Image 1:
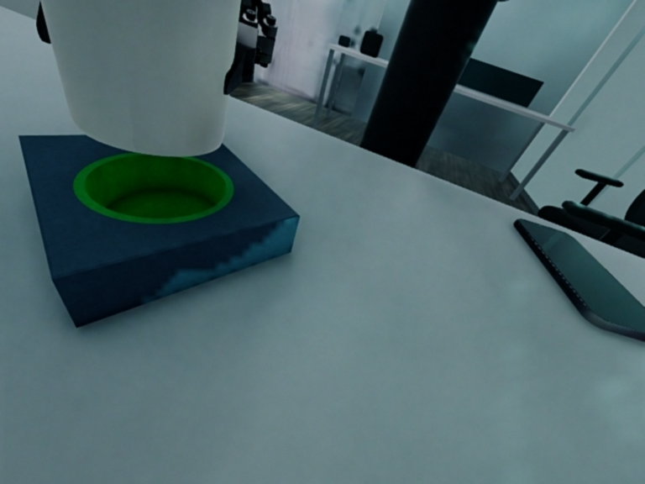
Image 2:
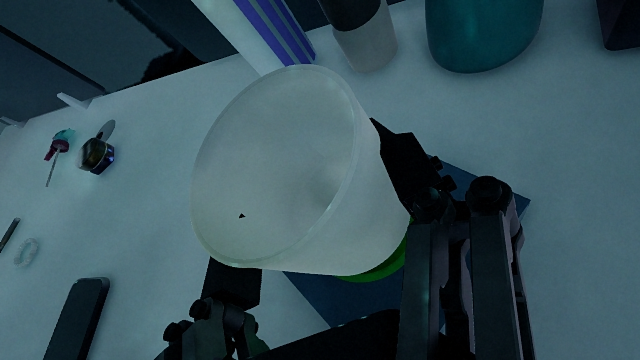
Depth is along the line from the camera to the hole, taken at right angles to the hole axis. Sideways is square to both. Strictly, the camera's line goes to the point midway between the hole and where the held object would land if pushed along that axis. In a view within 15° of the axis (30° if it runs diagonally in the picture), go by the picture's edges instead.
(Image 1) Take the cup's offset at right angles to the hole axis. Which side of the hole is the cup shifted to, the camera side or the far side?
The far side, 7 mm.
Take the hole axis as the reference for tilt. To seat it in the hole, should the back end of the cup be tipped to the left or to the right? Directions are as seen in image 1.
left
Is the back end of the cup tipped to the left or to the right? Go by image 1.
right
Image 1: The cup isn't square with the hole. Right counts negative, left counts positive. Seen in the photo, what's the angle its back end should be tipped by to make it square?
3.2°
